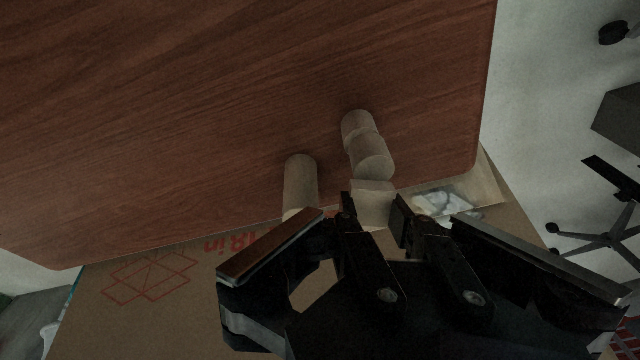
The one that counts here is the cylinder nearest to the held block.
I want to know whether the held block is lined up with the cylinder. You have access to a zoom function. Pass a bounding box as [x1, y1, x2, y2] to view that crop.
[310, 130, 410, 230]
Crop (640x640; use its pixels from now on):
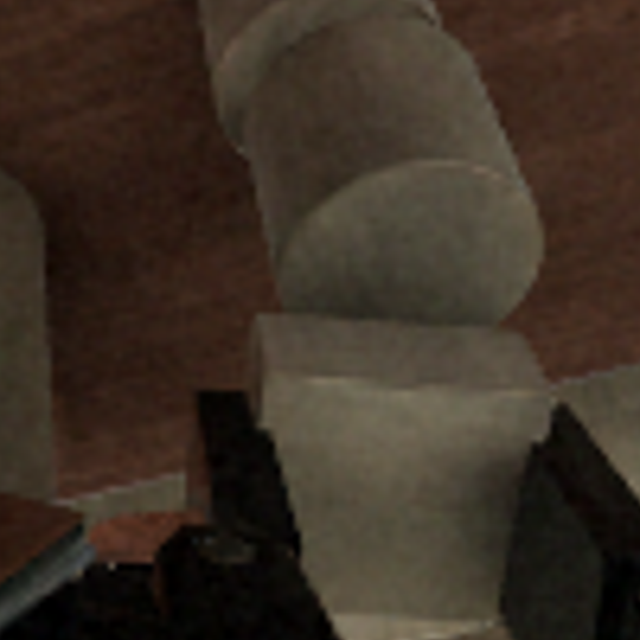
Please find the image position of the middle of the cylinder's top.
x=411, y=271
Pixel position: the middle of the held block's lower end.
x=368, y=433
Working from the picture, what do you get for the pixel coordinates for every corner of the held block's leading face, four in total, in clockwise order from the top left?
x=251, y=309, x=525, y=328, x=475, y=548, x=222, y=531
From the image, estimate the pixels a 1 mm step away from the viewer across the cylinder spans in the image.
6.8
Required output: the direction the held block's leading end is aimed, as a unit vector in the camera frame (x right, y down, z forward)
[0.03, -0.46, 0.89]
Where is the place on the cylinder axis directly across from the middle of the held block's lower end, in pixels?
x=424, y=316
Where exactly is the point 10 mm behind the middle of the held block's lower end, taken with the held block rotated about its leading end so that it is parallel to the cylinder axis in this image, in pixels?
x=384, y=500
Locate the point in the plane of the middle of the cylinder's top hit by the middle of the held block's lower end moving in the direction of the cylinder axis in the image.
x=357, y=388
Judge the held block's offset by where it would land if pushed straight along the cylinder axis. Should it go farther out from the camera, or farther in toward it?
Farther in toward the camera, 16 mm.
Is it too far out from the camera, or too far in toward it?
Too far out from the camera, 16 mm.
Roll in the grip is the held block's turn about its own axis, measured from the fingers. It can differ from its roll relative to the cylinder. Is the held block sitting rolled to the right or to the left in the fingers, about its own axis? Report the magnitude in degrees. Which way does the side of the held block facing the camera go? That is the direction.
1.6° right
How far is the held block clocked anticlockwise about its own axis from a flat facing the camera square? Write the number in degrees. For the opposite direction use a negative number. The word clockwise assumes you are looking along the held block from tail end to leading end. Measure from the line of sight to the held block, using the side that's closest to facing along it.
-21.7
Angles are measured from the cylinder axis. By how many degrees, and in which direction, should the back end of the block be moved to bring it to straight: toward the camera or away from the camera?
15.1°, away from the camera
